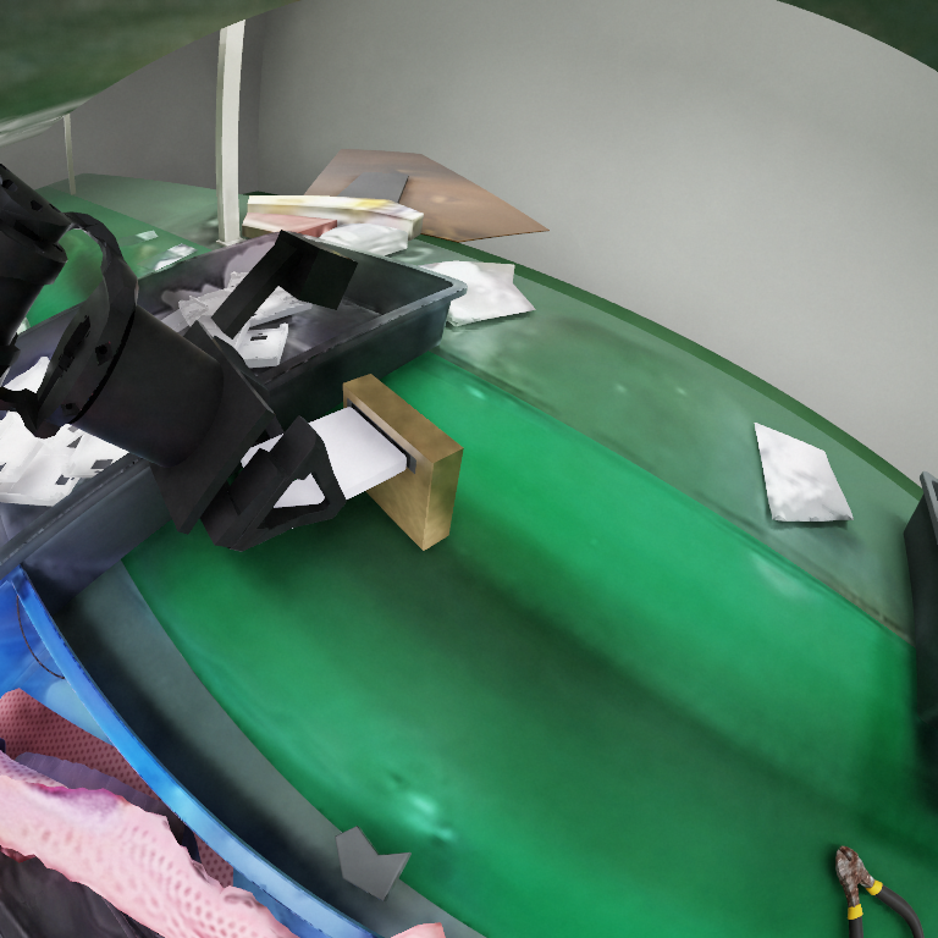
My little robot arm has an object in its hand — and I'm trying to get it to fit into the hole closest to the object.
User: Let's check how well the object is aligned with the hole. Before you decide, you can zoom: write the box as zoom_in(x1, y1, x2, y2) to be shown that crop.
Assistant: zoom_in(310, 360, 440, 490)
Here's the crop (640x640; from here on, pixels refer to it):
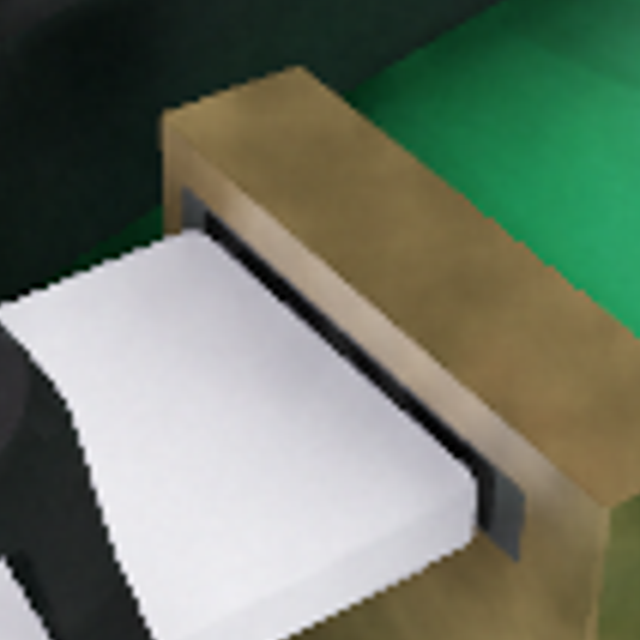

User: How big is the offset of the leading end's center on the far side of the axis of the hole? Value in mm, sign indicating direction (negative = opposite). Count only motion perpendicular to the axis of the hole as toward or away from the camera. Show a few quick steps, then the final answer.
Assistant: Leading end at (332, 372), hole at (338, 361)
Gap along the axis ≈ 0.7 mm
Pushed straight in, it lands at (336, 370)
Its miss has a component of 5.1 px away from the camera
Scale that way ≈ 3.31 px/mm
Offset = 5.1 / 3.31 = 1.5 mm
So: 1.5

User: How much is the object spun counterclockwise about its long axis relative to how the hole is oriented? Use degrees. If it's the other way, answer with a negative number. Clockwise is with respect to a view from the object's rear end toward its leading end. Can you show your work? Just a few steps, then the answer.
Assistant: Across its leading end, its midline runs from (202, 253) to (481, 507)
Matched to the hole, that would run from (202, 254) to (481, 506)
So it's rolled about 0°
So: 0
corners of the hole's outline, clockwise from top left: (203, 207), (495, 471), (490, 534), (204, 267)
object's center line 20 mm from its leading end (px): (209, 428)
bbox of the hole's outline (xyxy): [203, 207, 495, 534]
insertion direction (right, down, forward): [0.72, -0.39, 0.57]
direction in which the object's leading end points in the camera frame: [0.72, -0.40, 0.57]
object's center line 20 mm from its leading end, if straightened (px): (208, 426)
